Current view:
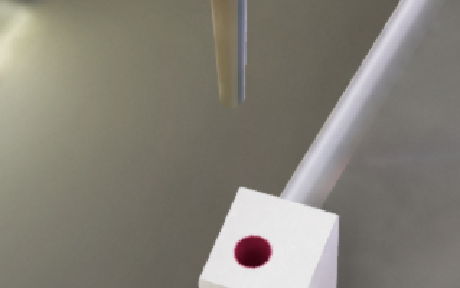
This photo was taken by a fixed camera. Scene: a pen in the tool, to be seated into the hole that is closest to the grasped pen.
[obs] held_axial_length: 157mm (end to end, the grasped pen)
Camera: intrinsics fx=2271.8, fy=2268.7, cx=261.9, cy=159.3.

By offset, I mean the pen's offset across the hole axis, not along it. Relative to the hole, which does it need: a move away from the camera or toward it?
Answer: toward

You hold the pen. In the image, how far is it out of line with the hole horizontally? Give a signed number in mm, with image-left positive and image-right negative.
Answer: +2.7 mm

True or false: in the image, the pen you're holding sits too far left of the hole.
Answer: True
